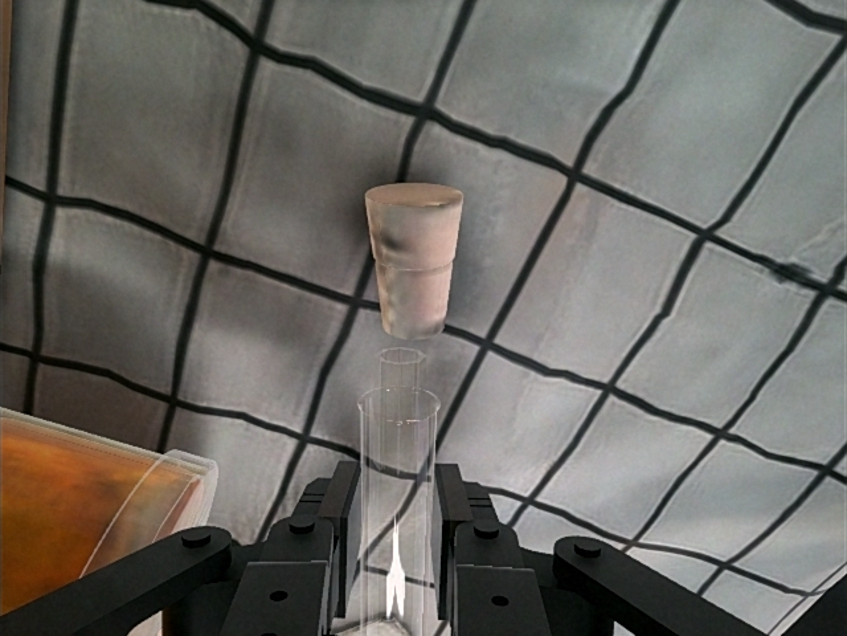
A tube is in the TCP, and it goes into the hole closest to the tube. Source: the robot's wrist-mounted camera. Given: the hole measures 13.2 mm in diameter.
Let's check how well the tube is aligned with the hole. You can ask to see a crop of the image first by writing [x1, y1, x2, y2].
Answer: [270, 270, 530, 530]
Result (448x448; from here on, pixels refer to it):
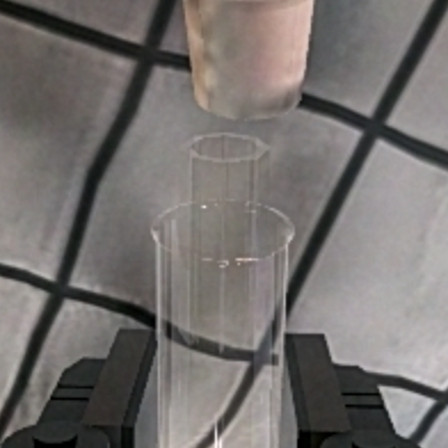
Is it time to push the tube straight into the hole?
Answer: Not yet. Swing the tube's rear end 10 degrees away from the viewer, pivoting on its leading end. Move the tube 3 mm to the right. Then slide it straight in.
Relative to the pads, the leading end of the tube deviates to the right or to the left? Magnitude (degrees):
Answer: 1 degree left
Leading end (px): (225,146)
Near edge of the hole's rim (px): (248,119)
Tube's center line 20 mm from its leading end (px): (222,274)
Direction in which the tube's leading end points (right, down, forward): [0.03, -0.96, -0.27]
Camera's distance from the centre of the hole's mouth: 13.3 cm
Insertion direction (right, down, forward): [0.01, -0.90, -0.43]
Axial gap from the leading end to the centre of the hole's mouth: 8 mm
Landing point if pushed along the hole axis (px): (224,95)
